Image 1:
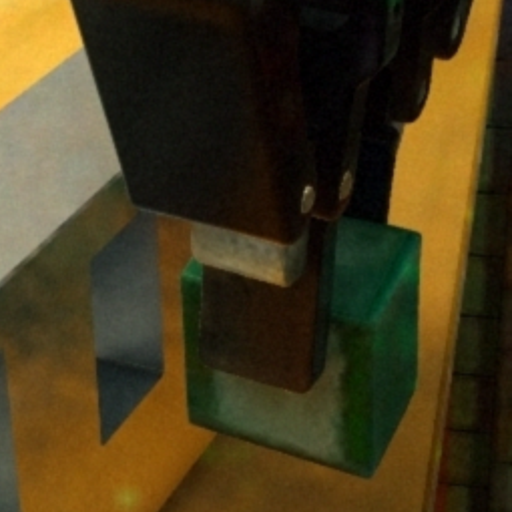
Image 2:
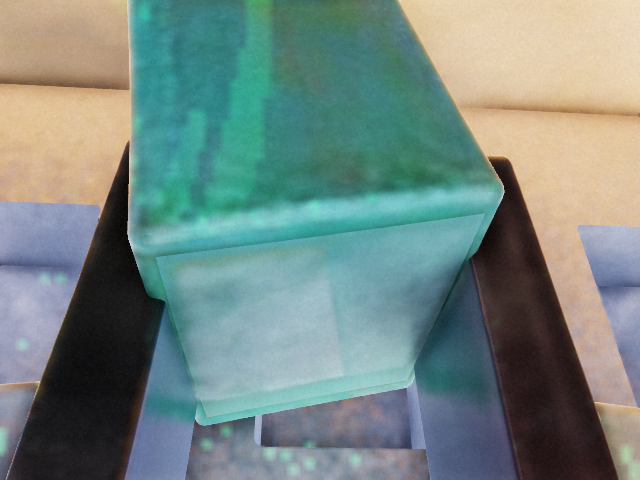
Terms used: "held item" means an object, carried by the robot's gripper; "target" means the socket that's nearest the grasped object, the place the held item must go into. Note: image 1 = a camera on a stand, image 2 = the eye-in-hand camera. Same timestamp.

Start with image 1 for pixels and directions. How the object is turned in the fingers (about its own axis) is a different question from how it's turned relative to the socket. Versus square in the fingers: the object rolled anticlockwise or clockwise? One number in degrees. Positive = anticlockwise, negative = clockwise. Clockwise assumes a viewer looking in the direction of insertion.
12

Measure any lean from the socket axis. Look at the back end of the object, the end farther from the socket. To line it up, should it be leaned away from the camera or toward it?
Toward it

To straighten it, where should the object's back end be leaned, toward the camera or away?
It should be leaned toward the camera.

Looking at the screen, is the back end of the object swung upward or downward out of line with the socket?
downward

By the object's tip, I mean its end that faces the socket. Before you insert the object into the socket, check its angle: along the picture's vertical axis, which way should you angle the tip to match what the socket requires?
Down

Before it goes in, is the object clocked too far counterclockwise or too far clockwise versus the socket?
counterclockwise

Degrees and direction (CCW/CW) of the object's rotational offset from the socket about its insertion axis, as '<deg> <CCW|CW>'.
12 CCW

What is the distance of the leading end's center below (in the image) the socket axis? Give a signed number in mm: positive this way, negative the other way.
-6

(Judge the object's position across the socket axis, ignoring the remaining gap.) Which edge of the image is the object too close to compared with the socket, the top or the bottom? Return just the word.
top

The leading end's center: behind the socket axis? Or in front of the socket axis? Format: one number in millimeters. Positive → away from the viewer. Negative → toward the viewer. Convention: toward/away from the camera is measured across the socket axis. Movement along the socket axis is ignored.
9

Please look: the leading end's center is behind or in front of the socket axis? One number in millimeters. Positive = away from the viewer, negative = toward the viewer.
9
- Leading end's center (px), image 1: (208, 307)
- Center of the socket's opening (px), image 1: (129, 321)
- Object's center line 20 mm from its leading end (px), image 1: (304, 333)
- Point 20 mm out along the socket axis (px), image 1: (223, 342)
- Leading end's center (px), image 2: (280, 276)
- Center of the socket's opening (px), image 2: (347, 315)
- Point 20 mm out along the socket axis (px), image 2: (363, 250)
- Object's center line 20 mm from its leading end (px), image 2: (280, 181)
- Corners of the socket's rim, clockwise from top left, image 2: (268, 211), (419, 218), (448, 450), (251, 446)
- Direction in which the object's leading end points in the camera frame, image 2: [-0.06, 0.62, 0.79]
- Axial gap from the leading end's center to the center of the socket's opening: 12 mm
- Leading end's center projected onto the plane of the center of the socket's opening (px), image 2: (280, 312)
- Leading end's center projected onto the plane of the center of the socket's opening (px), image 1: (154, 295)
